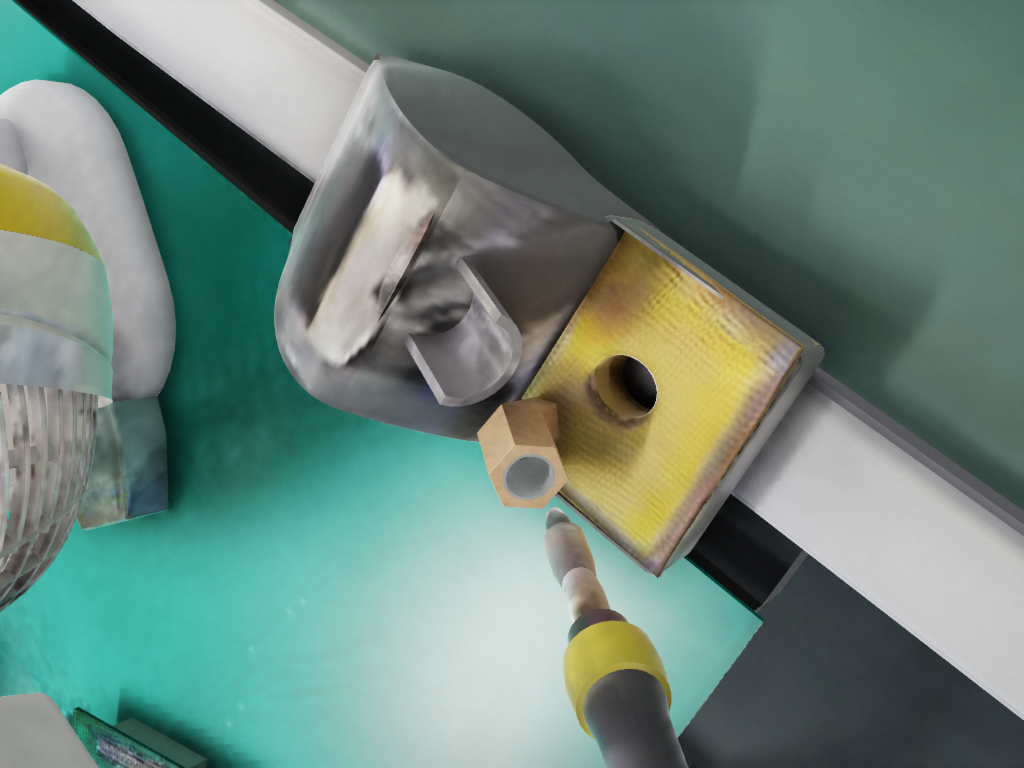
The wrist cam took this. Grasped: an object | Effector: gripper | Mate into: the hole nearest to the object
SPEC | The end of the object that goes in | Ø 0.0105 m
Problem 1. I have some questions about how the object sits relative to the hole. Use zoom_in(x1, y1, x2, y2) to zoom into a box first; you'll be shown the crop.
zoom_in(410, 410, 660, 660)
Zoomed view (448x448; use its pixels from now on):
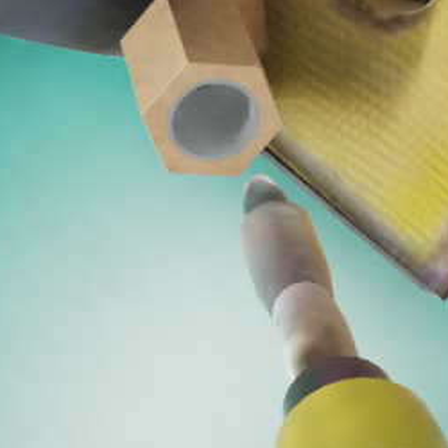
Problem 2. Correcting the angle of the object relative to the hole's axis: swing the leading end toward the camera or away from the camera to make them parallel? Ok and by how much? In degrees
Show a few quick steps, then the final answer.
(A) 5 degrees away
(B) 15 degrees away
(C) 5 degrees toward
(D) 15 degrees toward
Leading end at (256, 181)
50 mm back along its center line: (323, 363)
If it were straight, that would be at (331, 393)
The difference has a component of 30.3 px toward the camera
At about 6.51 px/mm, that's 30.3 / 6.51 = 4.7 mm
Its back end leans asin(4.7 / 50) = 5° that way, so its leading end points away from the camera
So: C
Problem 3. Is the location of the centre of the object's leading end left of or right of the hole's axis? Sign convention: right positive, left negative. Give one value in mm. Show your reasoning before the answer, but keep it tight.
Leading end at (256, 181), hole at (213, 120)
Gap along the axis ≈ 19.7 mm
Pushed straight in, it lands at (232, 114)
Its miss has a component of 20.2 px right
Scale that way ≈ 6.61 px/mm
Offset = 20.2 / 6.61 = 3.1 mm
So: 3.1
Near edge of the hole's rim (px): (201, 86)
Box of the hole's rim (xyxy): [171, 83, 254, 157]
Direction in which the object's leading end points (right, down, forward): [-0.13, -0.35, 0.93]
